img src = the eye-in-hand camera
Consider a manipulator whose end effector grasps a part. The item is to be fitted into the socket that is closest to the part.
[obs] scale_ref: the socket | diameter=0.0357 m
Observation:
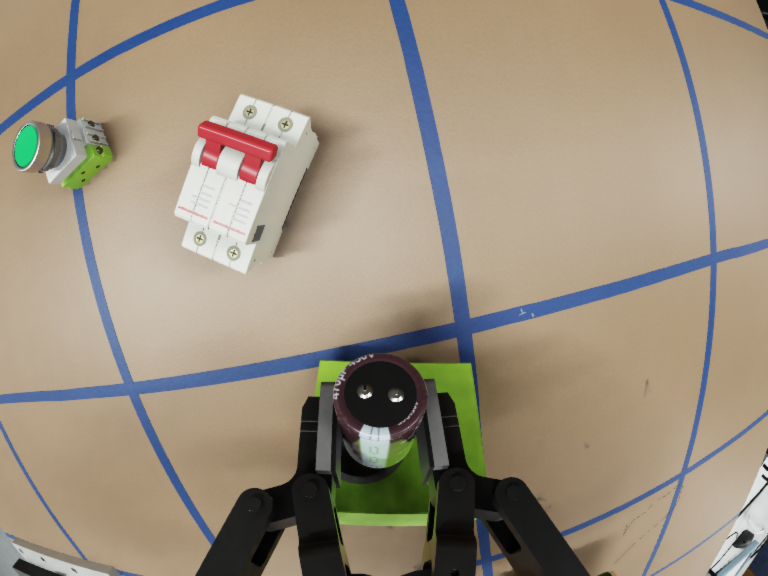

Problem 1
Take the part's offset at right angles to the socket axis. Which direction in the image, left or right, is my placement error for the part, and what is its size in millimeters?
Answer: Right, 7.6 mm

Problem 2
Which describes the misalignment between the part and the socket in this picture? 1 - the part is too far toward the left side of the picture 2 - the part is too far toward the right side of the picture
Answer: 2

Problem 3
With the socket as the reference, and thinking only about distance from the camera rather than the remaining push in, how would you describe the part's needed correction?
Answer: Further from the camera

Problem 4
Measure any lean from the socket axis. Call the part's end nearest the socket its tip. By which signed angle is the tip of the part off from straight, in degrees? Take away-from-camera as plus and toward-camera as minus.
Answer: +7°

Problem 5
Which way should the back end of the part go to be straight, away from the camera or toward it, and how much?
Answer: Away from the camera, 7 degrees.

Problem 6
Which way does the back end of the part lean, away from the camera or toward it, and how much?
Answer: Toward the camera, 7 degrees.
